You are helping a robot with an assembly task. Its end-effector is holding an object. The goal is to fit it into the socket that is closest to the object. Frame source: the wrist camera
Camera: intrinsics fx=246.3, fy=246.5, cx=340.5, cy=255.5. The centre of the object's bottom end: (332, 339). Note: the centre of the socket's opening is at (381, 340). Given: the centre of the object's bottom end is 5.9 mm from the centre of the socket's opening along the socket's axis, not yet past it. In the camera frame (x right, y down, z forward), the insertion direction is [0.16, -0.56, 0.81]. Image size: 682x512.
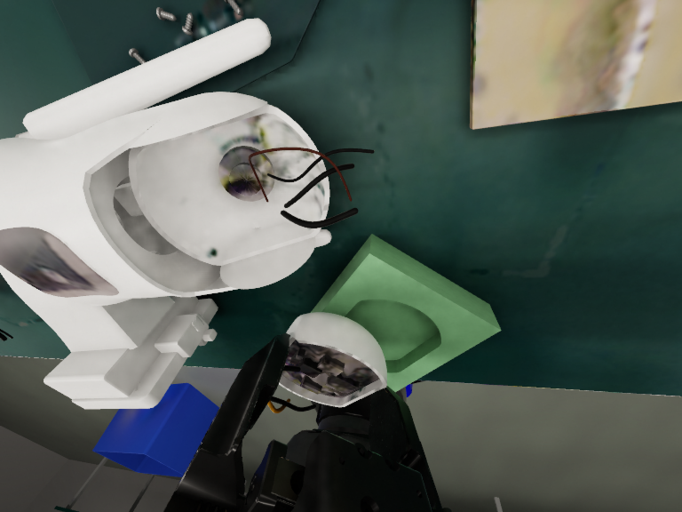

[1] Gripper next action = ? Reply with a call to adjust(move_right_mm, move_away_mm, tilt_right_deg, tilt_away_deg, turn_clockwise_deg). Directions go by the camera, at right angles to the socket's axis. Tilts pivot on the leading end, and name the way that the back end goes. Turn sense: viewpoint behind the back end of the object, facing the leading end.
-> adjust(34.6, 0.6, 3, -4, 0)
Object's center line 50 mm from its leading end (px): (311, 416)
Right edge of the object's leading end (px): (375, 348)
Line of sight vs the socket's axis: 53°
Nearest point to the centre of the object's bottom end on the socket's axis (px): (380, 347)
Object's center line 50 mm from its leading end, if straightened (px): (315, 414)
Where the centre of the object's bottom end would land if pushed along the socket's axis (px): (334, 332)
